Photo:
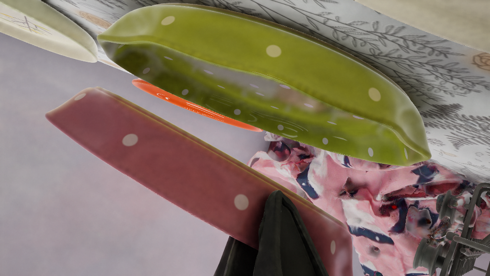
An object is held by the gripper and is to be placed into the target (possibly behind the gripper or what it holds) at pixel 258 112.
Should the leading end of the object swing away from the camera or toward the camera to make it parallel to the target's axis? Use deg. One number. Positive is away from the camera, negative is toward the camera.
-3
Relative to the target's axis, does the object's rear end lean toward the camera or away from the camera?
toward
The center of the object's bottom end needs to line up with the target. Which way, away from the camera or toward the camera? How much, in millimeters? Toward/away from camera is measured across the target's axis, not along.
Can't tell exactly from this view: probably between 20.0 mm toward and 1.0 mm toward. I'd look again from closer, or from another side.
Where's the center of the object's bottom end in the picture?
(222, 157)
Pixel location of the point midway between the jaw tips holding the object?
(283, 217)
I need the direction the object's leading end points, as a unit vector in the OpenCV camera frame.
[0.48, -0.87, 0.11]
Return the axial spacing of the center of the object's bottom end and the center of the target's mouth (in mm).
34.6 mm
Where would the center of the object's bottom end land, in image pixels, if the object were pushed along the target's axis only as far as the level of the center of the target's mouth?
(241, 107)
